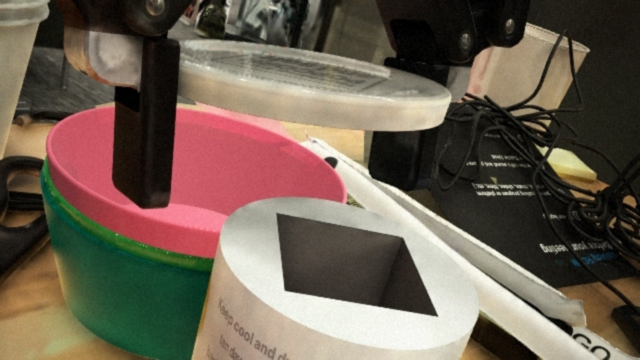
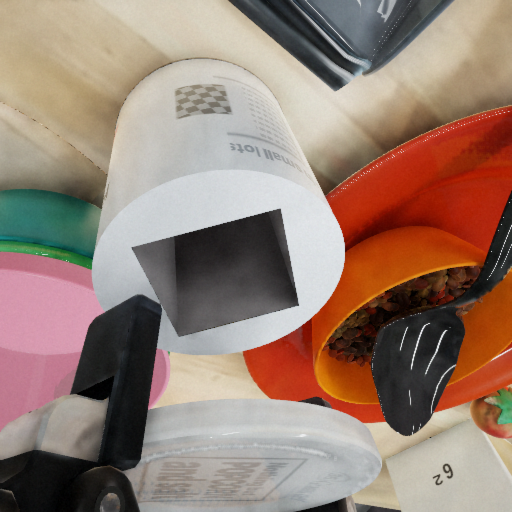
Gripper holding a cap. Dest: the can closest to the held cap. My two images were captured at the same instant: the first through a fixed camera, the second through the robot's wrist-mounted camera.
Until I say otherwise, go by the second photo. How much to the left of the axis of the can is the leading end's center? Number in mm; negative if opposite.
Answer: +6

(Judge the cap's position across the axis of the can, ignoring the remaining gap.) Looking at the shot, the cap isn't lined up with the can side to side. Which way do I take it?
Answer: Right

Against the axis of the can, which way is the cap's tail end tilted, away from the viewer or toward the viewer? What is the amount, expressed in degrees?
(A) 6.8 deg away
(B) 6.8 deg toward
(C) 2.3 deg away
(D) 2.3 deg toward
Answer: A

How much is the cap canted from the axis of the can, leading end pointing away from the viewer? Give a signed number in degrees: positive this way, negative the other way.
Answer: -6.8

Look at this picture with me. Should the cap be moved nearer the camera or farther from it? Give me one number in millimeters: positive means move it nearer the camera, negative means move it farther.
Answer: +27 mm

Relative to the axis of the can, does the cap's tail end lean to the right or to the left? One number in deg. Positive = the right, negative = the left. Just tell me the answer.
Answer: -6.2

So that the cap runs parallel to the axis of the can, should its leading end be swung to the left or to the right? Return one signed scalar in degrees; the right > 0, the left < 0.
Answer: -6.2
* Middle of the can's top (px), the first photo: (351, 260)
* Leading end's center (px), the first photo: (297, 92)
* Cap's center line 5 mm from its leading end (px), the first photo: (299, 73)
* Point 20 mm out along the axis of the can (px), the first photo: (373, 197)
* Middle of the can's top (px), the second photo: (224, 279)
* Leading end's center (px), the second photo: (227, 458)
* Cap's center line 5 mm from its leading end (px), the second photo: (228, 478)
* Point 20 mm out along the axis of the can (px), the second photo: (233, 332)
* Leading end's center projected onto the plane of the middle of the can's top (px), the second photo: (213, 338)
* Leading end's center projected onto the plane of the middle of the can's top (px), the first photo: (260, 225)
